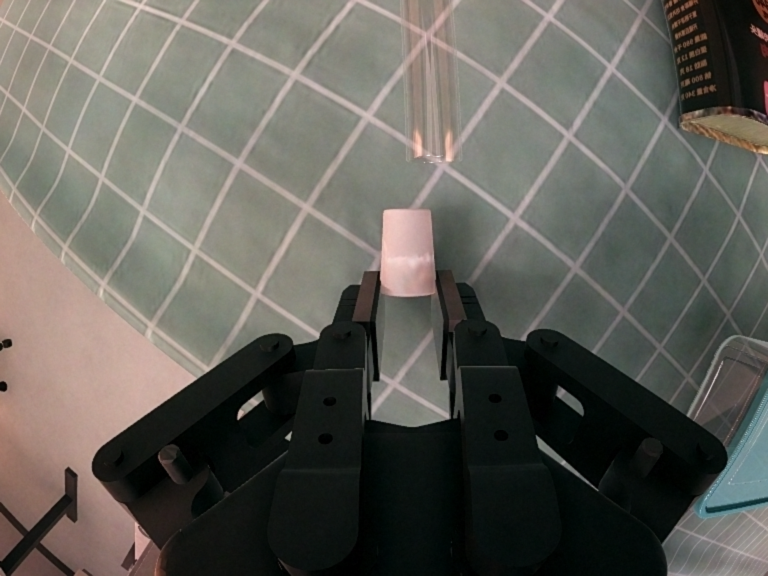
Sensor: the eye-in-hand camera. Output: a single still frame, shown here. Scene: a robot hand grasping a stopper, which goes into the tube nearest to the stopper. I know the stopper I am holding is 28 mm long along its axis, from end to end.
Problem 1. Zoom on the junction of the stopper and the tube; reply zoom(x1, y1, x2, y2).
zoom(350, 120, 550, 320)
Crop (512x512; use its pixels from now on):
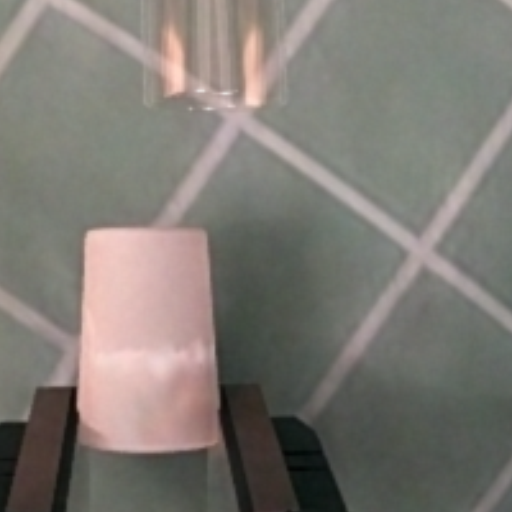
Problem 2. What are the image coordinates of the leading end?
(146, 229)
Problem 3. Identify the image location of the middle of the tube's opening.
(215, 104)
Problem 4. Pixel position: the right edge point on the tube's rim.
(281, 104)
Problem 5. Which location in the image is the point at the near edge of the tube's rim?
(218, 96)
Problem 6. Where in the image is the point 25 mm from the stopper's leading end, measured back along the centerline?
(148, 417)
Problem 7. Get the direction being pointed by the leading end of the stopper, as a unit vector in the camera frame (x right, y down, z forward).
[-0.02, -0.99, -0.17]
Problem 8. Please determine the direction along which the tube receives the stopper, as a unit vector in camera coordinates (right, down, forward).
[-0.03, -0.97, -0.23]
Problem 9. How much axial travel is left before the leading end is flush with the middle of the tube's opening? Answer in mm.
17.3 mm
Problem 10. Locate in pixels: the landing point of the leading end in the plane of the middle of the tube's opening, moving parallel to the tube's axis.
(142, 99)
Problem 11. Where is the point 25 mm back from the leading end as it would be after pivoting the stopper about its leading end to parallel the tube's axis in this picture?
(149, 415)
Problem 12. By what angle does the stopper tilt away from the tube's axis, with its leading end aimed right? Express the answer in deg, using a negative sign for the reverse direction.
0
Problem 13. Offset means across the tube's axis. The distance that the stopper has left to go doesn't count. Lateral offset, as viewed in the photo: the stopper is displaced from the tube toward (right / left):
Left
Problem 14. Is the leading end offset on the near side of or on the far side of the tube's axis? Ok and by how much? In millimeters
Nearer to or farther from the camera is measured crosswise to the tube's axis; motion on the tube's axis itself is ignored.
Can't tell exactly from this view: somewhere between 11.0 mm to the near side and 2.0 mm to the far side. I'd look again from closer, or from another side.
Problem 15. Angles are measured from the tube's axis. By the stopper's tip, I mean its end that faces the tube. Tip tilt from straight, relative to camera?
4° away from the camera.
